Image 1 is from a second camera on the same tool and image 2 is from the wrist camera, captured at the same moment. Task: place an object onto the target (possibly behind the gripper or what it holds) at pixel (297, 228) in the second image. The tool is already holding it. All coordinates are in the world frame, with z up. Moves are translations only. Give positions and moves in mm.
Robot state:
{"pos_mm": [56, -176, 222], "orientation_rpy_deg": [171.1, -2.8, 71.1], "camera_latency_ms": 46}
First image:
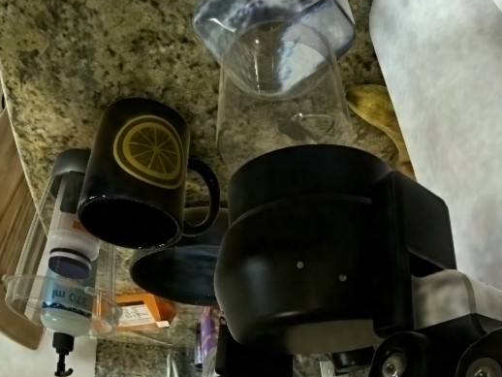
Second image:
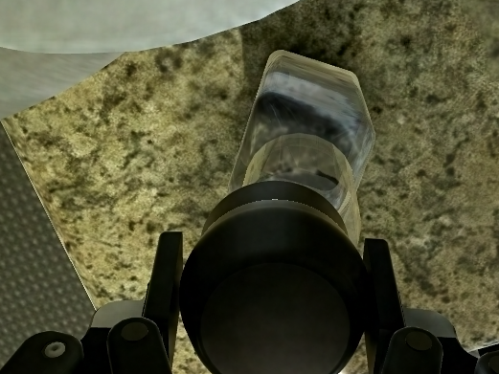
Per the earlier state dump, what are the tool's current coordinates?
[56, -176, 222]
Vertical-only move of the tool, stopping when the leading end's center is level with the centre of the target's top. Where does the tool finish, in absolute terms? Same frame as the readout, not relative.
[56, -176, 202]
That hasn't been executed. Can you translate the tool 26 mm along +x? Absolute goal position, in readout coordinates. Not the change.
[82, -176, 222]
